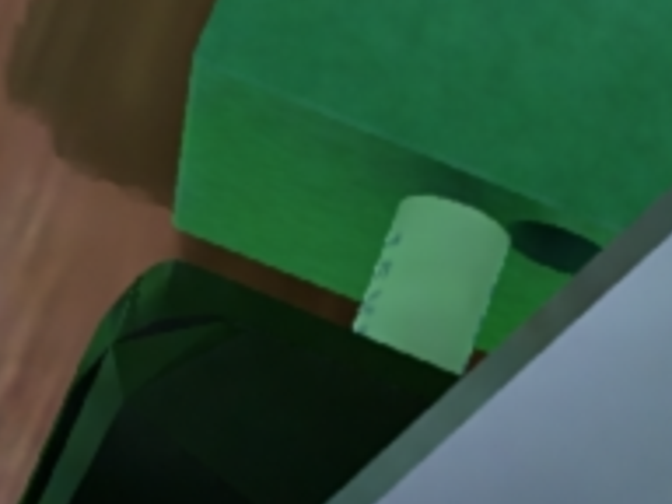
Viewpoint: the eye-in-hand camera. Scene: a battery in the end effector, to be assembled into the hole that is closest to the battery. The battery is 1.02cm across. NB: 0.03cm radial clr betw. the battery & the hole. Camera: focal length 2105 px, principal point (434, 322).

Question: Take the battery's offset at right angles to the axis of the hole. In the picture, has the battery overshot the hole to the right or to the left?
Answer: It has overshot to the left.
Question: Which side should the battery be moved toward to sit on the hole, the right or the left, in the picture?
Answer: right
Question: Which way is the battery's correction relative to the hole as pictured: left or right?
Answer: Right
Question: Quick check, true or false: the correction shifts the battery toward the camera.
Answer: False
